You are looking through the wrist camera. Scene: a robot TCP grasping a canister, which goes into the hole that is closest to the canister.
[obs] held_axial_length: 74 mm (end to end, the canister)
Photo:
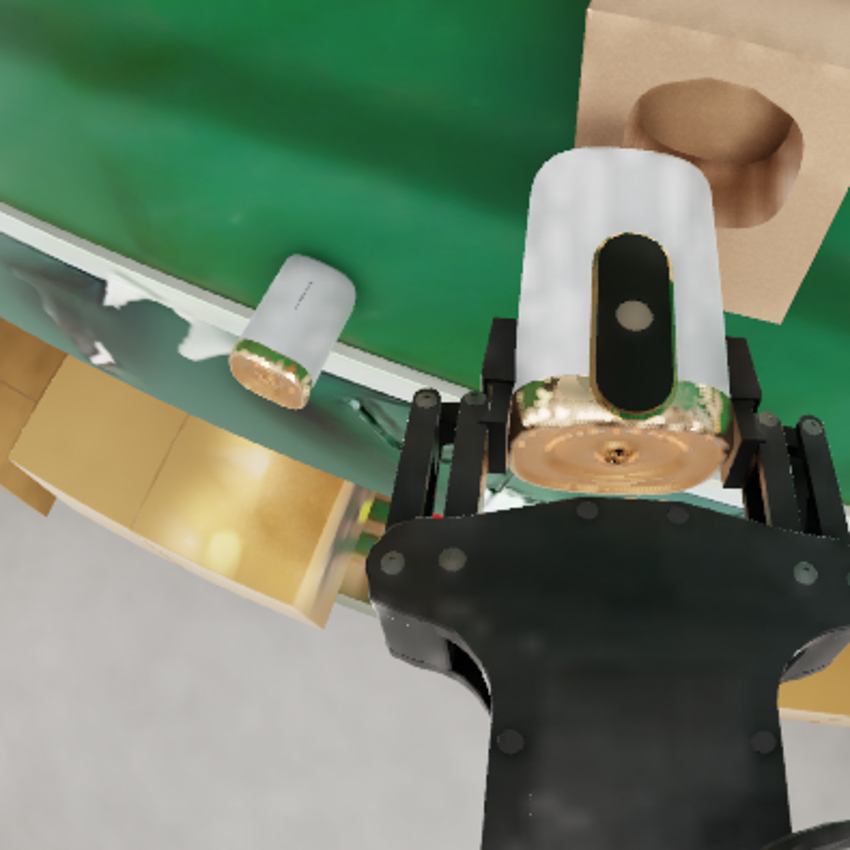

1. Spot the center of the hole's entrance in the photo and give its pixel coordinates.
[709, 160]
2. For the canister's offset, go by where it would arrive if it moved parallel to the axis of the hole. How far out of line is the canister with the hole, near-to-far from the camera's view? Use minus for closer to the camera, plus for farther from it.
+8 mm
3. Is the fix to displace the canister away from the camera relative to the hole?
No
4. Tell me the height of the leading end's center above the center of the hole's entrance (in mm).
20 mm
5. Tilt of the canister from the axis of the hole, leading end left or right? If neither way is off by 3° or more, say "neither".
left
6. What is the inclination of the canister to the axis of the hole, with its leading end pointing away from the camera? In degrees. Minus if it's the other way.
-5
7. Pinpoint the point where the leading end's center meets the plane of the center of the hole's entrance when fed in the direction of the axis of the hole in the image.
[630, 163]
